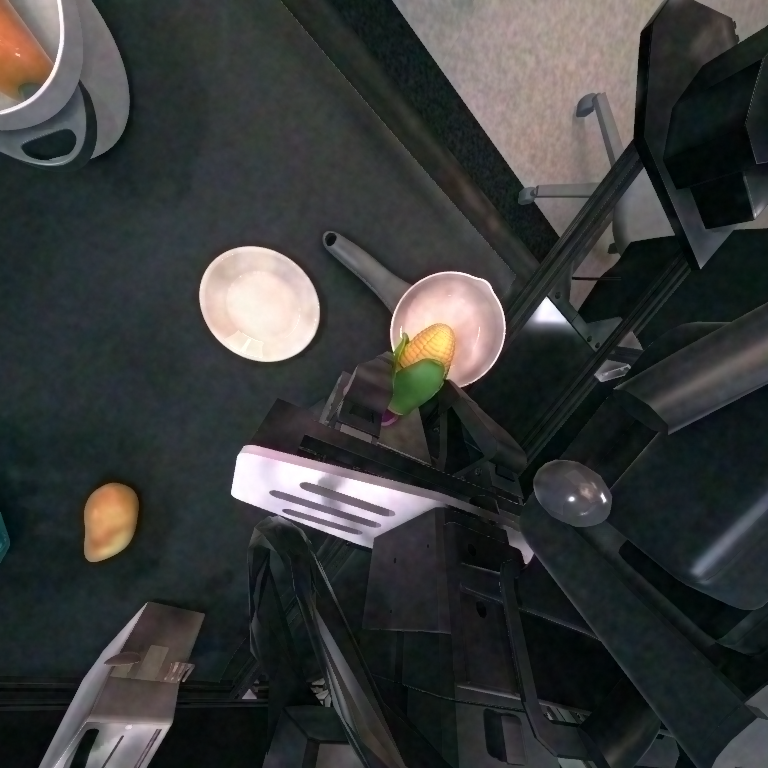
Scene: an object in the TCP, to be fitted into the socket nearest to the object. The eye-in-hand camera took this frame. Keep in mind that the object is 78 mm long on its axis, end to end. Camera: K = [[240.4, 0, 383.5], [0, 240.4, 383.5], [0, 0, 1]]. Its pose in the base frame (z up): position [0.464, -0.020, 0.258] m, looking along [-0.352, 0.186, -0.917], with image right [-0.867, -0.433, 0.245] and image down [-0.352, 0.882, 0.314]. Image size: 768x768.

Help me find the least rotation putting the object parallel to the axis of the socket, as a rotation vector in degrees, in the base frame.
[2, 0, -1]
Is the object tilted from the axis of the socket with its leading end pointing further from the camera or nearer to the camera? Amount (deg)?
Further, 2°
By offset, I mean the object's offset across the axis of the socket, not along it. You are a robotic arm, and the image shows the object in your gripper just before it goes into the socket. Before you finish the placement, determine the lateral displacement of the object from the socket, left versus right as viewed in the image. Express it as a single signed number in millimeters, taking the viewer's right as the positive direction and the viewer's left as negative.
+17 mm
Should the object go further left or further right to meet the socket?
left
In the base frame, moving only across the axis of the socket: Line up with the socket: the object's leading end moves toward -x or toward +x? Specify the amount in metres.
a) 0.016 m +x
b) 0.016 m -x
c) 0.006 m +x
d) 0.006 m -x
a
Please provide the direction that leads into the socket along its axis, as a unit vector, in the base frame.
[0.00, 0.97, -0.25]
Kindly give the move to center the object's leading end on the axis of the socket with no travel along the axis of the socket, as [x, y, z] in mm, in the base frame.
[16.0, -1.6, -6.3]
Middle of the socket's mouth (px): [372, 403]
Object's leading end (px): [394, 405]
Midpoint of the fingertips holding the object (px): [418, 369]
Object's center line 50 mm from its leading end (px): [426, 357]
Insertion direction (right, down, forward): [-0.48, 0.78, 0.41]
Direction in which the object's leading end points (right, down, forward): [-0.47, 0.76, 0.44]
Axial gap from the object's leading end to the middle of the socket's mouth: 0.009 m
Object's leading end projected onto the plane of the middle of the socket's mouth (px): [389, 413]
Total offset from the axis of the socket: 0.017 m
